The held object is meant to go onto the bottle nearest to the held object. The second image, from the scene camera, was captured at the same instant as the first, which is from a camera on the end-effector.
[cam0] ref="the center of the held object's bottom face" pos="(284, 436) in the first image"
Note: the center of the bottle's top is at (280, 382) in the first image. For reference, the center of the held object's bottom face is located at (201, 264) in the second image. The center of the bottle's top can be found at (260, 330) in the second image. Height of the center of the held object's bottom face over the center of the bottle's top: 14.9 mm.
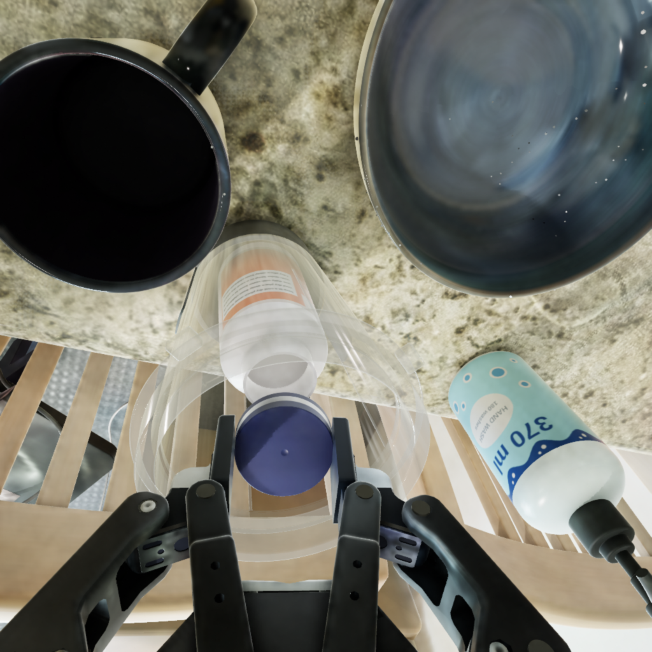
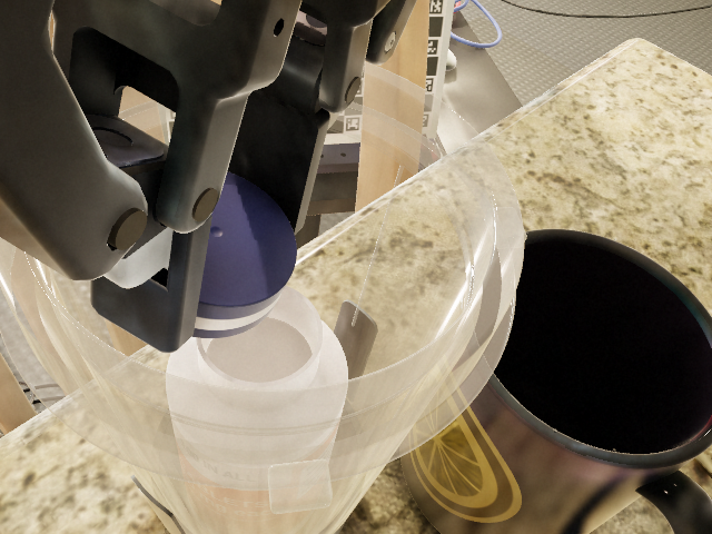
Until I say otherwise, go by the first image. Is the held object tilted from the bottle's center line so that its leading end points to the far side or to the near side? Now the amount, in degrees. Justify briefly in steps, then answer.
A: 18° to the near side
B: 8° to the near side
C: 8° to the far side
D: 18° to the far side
Leading end at (284, 436)
10 mm back along its center line: (284, 448)
If it were straight, that would be at (287, 454)
The difference has a component of 5.5 px to the near side
At about 1.8 px/mm, that's 5.5 / 1.8 = 3.1 mm
Its rear end leans asin(3.1 / 10) = 18° that way, so its leading end points to the far side
Final answer: D
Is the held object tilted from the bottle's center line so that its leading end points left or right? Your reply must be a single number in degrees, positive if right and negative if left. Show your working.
Leading end at (284, 436)
10 mm back along its center line: (284, 448)
If it were straight, that would be at (287, 454)
The difference has a component of 1.7 px left
At about 2.53 px/mm, that's 1.7 / 2.53 = 0.7 mm
Its rear end leans asin(0.7 / 10) = 4° that way, so its leading end points right
Final answer: +4
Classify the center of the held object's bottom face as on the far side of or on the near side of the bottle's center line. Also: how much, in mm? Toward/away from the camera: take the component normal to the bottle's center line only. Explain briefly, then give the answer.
The first image: leading end at (284, 436), bottle at (280, 382)
The second image: leading end at (201, 264), bottle at (260, 330)
Let g be the gap along the axis, d the offset away from the first image's camera, and s the offset to the right in the first image
s ≈ -2.8 mm
In the first image it looks 22.3 mm out along the axis: 0.61 g + 0.79 d + 0.01 s = 22.3
In the second image it looks -14.5 mm across the axis (right is positive): -0.93 d - 0.37 s = -14.5
Solving: g = 15.0 mm, d = 16.7 mm
Final answer: Far side, 16.7 mm
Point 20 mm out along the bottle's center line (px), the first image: (286, 413)
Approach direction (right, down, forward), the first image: [-0.20, -0.51, 0.84]
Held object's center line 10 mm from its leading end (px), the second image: (212, 240)
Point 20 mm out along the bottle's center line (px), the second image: (262, 282)
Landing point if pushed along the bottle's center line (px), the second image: (204, 301)
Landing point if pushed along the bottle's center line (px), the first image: (279, 413)
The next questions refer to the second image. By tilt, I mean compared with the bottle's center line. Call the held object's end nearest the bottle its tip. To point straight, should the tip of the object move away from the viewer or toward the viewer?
toward
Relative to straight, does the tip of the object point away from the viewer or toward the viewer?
away
